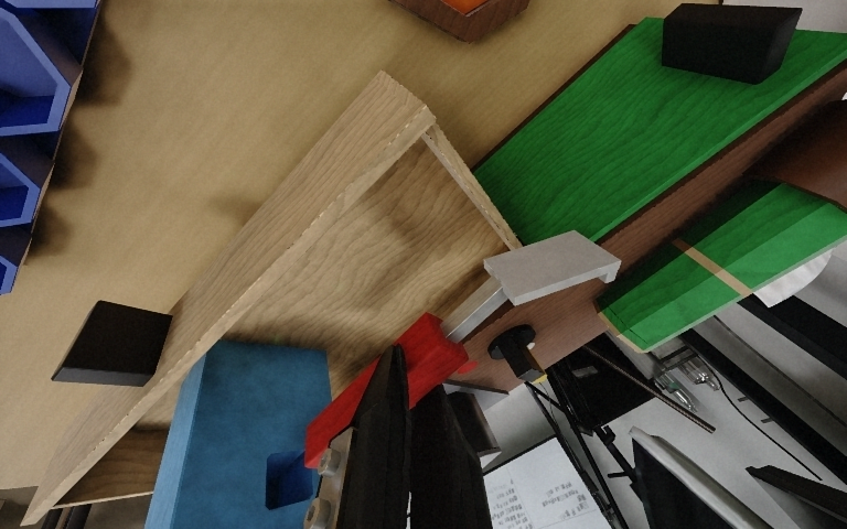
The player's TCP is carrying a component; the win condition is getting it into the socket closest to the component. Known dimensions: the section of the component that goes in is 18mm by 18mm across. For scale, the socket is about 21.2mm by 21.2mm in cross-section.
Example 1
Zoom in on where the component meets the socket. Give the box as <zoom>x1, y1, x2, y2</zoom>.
<zoom>230, 379, 380, 529</zoom>
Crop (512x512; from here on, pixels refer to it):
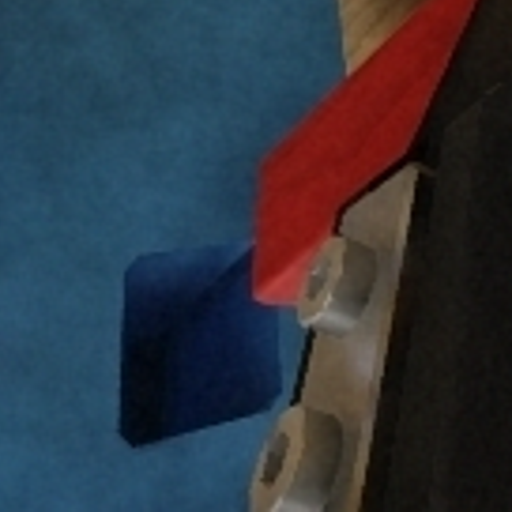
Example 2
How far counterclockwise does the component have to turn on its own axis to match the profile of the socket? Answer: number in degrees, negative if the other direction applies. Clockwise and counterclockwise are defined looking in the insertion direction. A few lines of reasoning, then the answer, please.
Across its leading end, its midline runs from [311, 311] to [314, 164]
Matched to the socket, that would run from [322, 311] to [305, 164]
So it's rolled about 9° clockwise
Final answer: 9
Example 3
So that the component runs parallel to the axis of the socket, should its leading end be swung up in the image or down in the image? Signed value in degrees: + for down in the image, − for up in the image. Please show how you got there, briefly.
Leading end at [313, 234]
10 mm back along its center line: [357, 193]
If it were straight, that would be at [352, 199]
The difference has a component of 7.2 px up in the image
At about 8.17 px/mm, that's 7.2 / 8.17 = 0.9 mm
Its tail end leans asin(0.9 / 10) = 5° that way, so its leading end points down in the image
Final answer: -5
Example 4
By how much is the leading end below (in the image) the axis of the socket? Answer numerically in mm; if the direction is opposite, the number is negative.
-3.5
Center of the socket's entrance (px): [203, 332]
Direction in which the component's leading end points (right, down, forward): [-0.67, 0.69, 0.26]
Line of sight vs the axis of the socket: 28 deg
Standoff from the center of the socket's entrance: 23.8 mm
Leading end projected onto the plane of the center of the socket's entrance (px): [228, 309]
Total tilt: 6 deg
